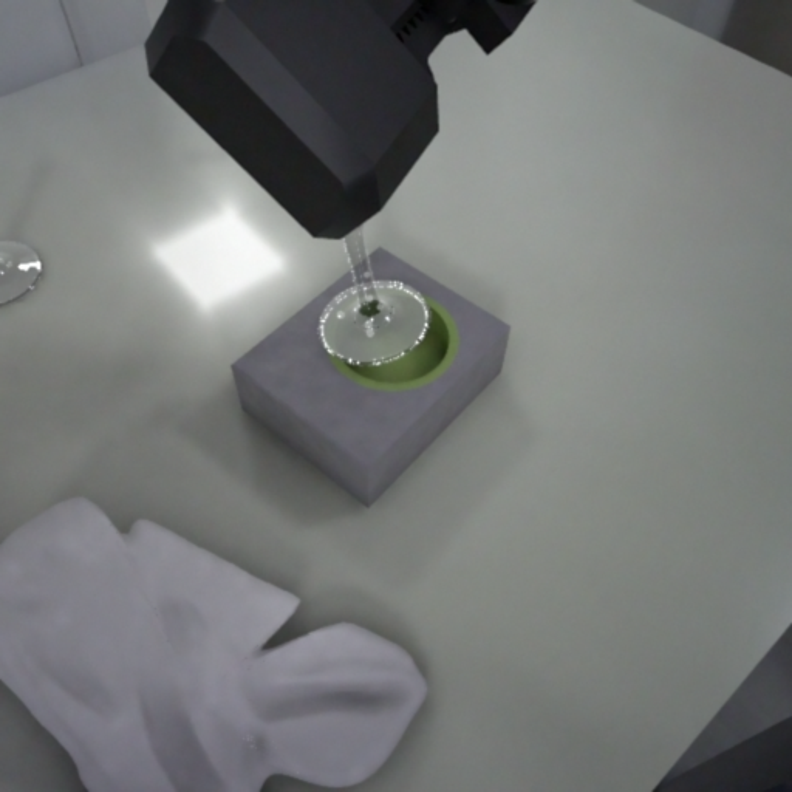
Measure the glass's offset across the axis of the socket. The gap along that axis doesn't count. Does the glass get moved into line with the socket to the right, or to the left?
right
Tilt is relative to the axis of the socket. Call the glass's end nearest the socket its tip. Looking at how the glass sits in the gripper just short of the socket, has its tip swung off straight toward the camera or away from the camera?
Its tip has swung 4° toward the camera.
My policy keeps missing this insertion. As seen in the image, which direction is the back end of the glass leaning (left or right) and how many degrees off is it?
Left, 9 degrees
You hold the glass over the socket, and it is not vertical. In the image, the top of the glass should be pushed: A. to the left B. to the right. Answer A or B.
B
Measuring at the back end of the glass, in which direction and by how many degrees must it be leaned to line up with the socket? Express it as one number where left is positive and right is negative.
-9°
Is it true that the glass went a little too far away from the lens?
Yes
